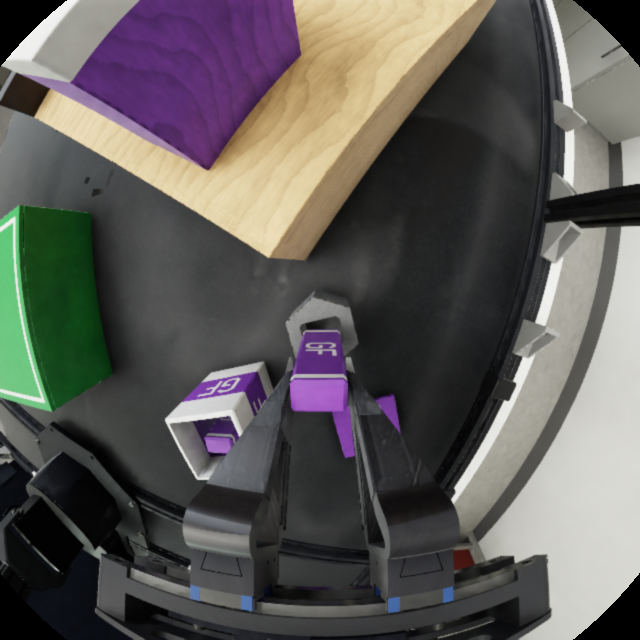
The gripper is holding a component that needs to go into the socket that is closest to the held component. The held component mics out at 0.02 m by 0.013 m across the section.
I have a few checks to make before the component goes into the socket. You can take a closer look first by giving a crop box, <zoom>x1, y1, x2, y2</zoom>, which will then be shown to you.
<zoom>250, 280, 380, 410</zoom>
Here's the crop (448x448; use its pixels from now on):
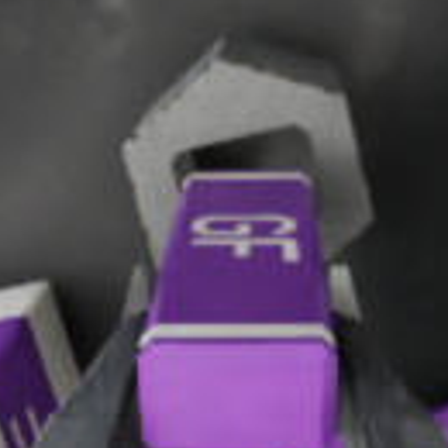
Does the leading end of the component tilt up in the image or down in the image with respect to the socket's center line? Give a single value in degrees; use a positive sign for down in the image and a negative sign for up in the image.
-3
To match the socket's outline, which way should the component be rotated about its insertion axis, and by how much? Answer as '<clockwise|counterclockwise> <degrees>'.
counterclockwise 13
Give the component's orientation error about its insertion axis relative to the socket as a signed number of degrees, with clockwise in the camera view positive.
13°
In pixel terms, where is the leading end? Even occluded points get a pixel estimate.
(247, 206)
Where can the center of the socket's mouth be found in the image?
(248, 185)
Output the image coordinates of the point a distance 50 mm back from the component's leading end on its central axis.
(240, 345)
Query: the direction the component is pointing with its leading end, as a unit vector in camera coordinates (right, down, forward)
[0.02, -0.25, 0.97]
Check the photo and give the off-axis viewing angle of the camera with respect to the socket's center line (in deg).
15°
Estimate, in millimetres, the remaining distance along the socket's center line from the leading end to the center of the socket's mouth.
Can't tell exactly from nearly end-on: about 9 to 27 mm. A look from the side would settle it.
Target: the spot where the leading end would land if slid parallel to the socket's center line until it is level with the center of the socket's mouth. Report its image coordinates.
(249, 187)
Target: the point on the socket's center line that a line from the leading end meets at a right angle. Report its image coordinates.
(247, 205)
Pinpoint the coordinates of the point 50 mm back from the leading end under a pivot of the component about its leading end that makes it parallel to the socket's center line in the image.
(237, 326)
